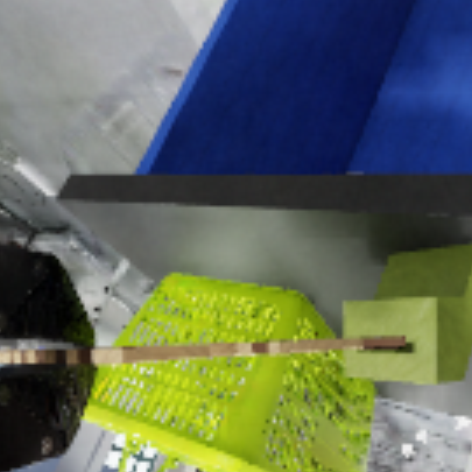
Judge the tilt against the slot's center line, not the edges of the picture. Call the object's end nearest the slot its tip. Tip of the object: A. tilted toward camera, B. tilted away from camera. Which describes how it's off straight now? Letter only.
B

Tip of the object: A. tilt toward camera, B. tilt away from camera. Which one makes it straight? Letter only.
A

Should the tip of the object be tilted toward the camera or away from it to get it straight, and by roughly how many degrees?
Toward the camera, 1.9°

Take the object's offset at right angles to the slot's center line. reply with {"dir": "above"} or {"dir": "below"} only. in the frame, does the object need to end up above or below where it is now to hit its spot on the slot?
{"dir": "below"}

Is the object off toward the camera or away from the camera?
away from the camera

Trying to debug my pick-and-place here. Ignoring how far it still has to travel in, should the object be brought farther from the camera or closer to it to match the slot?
Closer

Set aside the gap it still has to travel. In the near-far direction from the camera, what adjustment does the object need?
Move it nearer the camera.
